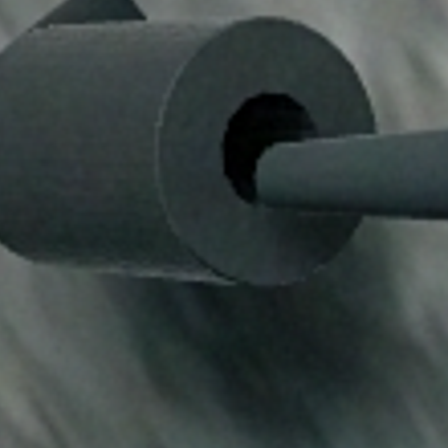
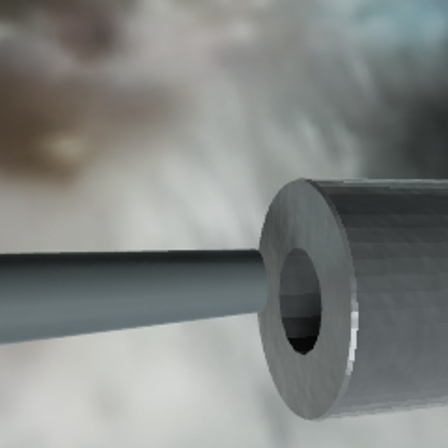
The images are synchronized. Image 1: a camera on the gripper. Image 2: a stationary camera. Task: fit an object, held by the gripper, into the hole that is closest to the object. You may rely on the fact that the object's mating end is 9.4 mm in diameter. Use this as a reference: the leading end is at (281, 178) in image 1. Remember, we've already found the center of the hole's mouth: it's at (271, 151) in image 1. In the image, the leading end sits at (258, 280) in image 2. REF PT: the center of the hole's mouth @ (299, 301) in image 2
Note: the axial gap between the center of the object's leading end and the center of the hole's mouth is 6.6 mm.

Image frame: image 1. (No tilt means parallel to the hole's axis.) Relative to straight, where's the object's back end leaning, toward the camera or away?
It's leaning away from the camera.

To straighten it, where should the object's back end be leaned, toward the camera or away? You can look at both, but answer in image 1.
It should be leaned toward the camera.

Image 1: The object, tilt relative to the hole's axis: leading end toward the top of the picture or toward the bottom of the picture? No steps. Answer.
down

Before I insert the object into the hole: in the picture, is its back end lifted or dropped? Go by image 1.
Lifted

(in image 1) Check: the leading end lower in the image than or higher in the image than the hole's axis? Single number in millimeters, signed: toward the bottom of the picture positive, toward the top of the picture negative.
3.0

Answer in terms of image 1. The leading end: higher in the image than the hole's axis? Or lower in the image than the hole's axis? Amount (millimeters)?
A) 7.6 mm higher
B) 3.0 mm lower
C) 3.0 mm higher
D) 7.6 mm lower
B

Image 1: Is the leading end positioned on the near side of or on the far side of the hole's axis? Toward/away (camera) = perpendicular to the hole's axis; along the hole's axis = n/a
near side

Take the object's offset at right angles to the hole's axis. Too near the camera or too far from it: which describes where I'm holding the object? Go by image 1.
Too near the camera.
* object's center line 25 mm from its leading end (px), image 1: (435, 174)
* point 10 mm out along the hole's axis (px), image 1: (323, 152)
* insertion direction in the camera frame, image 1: [-0.62, 0.02, 0.78]
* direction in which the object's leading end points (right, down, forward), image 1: [-0.68, 0.06, 0.73]
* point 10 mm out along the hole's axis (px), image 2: (222, 305)
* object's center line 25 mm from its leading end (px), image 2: (36, 296)
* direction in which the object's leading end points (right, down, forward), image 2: [0.89, -0.12, 0.44]
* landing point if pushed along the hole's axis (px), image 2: (308, 278)
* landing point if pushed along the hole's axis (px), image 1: (248, 177)
